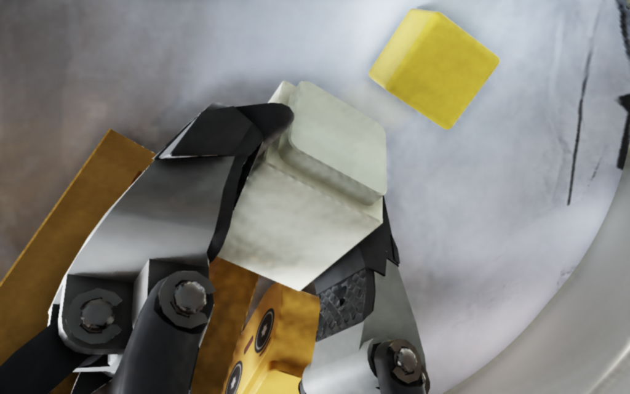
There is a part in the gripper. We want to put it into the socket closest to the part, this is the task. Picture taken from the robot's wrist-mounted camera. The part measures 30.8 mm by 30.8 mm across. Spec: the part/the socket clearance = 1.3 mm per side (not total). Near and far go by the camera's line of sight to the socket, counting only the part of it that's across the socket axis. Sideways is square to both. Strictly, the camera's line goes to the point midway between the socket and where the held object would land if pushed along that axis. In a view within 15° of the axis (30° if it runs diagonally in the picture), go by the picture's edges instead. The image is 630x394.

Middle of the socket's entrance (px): (167, 240)
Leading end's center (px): (260, 226)
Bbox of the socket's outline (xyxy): [82, 170, 235, 315]
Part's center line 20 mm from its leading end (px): (295, 187)
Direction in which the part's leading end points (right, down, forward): [-0.53, 0.55, 0.64]
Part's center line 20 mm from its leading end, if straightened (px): (296, 195)
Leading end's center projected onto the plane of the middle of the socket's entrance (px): (232, 249)
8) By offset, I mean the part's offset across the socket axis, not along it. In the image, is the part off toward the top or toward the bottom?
Bottom
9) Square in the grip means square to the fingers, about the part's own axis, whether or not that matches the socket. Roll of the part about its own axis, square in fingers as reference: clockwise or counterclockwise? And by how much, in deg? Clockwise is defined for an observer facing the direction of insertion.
9 degrees clockwise
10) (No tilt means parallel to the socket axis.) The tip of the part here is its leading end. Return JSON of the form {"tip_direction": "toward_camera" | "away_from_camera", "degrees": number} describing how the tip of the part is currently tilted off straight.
{"tip_direction": "toward_camera", "degrees": 6}
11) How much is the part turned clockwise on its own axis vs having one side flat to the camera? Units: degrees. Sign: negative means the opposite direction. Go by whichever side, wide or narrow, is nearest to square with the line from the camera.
-22
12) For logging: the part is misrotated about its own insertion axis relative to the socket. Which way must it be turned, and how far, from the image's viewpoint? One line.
clockwise 3 degrees
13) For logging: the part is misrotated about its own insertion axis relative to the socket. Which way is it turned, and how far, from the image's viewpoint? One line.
counterclockwise 3 degrees
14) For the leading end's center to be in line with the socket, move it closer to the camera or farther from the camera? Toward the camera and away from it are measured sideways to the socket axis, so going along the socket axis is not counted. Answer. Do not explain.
Closer
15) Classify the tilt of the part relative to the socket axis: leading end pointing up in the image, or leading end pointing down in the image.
Down
